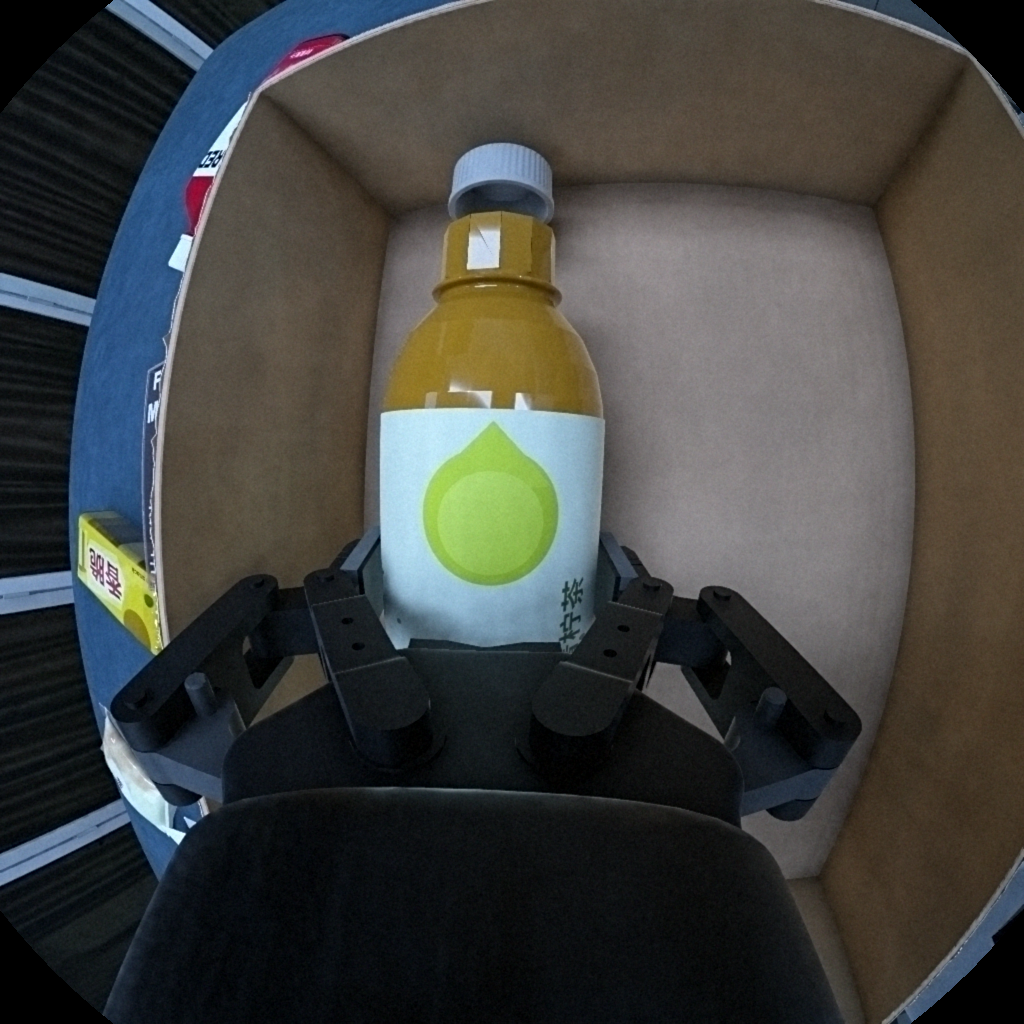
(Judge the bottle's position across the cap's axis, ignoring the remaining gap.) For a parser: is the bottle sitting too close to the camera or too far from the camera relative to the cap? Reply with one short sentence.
It is too close to the camera.

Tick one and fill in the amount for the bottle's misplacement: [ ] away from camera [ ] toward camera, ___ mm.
Toward camera, 24 mm

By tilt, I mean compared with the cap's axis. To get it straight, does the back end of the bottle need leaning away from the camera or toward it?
Toward the camera

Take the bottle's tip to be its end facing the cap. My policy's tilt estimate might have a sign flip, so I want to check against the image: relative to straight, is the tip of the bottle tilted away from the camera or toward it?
The tip is tilted toward the camera.
